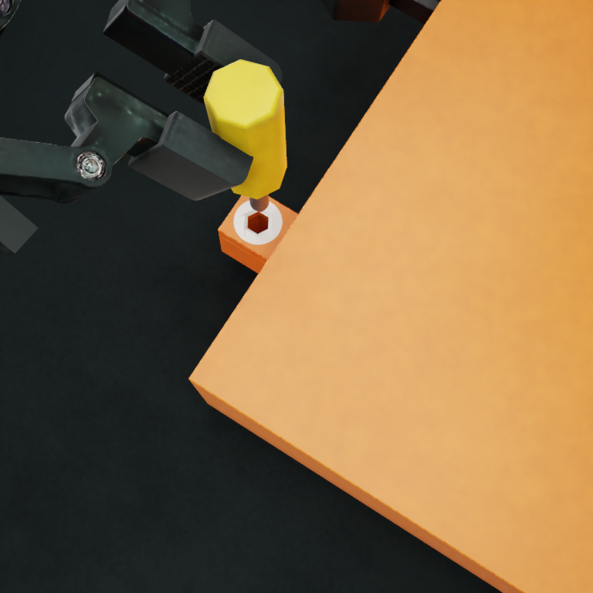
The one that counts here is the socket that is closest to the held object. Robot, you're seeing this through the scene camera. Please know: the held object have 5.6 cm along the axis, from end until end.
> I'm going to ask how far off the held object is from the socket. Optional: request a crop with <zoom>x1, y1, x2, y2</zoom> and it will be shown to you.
<zoom>170, 120, 350, 300</zoom>
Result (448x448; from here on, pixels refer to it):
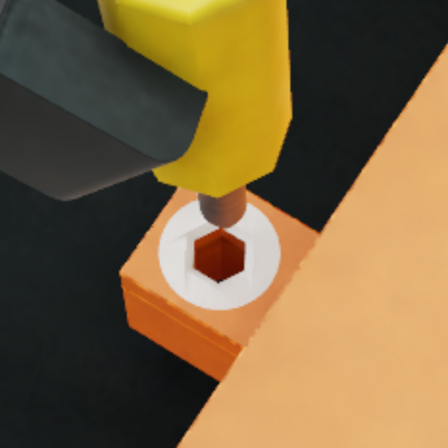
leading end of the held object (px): [225, 219]
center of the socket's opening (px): [219, 252]
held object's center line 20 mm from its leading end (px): [213, 137]
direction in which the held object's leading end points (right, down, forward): [0.01, 0.27, 0.96]
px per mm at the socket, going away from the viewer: 7.6
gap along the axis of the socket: 27.7 mm
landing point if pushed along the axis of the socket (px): [225, 302]
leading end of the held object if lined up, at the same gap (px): [219, 162]
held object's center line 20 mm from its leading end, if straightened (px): [226, 142]
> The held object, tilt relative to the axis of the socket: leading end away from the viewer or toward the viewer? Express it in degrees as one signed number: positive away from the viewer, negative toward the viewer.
-1
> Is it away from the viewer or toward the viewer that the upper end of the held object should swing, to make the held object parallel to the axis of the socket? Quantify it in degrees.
toward, 1 deg
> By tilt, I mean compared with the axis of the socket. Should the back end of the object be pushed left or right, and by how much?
Right, 3°
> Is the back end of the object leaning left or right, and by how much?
Left, 3°
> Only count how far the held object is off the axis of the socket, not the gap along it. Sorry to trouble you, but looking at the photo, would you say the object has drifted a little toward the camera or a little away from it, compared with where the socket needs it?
toward
